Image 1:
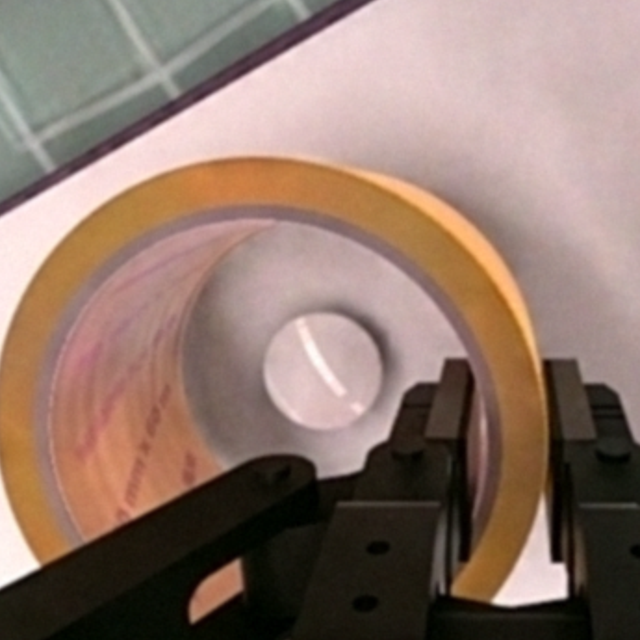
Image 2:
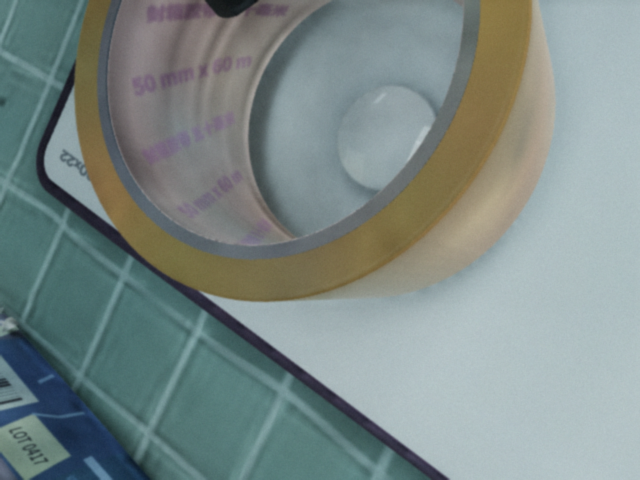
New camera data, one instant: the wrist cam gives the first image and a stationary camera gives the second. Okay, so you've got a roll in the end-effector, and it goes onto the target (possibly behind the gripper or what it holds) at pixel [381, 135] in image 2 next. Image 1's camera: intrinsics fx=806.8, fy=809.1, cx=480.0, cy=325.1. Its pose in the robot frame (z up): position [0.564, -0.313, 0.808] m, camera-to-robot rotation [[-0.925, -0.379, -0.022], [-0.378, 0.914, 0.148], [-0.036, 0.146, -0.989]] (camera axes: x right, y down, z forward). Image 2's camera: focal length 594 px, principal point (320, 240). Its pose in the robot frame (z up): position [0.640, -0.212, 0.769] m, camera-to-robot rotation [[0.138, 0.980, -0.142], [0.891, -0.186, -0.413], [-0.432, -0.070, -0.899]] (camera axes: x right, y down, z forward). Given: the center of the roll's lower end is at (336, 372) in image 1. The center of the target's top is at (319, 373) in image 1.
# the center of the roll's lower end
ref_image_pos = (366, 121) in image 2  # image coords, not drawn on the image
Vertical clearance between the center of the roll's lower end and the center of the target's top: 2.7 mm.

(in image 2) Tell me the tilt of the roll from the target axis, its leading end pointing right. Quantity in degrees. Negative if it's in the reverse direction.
-1
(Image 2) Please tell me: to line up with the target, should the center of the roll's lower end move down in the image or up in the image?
Down
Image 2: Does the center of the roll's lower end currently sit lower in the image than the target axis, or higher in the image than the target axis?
Higher
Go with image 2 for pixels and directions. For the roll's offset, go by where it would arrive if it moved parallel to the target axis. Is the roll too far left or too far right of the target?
left
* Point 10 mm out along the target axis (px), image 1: (309, 382)
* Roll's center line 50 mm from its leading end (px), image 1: (276, 433)
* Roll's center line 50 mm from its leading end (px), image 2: (275, 55)
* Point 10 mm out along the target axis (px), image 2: (368, 126)
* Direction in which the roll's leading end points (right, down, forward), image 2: [0.42, 0.08, 0.90]
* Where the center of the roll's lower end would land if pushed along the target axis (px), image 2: (370, 123)
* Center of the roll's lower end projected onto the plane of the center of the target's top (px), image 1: (339, 370)
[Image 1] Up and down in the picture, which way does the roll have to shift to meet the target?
Down
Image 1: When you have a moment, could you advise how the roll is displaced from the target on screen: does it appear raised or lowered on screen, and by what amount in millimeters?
Raised, 1 mm
